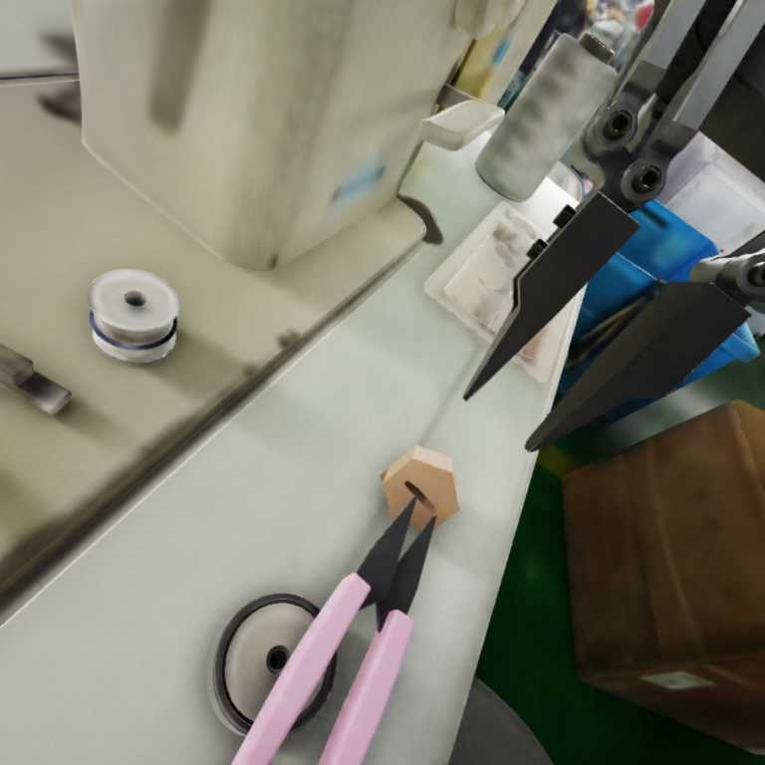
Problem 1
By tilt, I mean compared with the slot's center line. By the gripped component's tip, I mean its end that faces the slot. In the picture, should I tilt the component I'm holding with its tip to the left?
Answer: Yes
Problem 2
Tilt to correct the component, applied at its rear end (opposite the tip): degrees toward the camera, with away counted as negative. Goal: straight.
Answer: 28°
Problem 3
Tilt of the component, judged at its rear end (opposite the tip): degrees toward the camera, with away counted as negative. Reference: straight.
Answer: -28°
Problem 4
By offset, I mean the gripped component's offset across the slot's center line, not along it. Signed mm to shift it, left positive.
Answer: 2.0 mm
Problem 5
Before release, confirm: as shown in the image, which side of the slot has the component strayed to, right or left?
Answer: Right
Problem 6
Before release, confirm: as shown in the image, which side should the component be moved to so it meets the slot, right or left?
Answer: Left
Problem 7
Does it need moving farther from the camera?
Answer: No.
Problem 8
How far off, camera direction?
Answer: 1.2 mm too far from the camera.
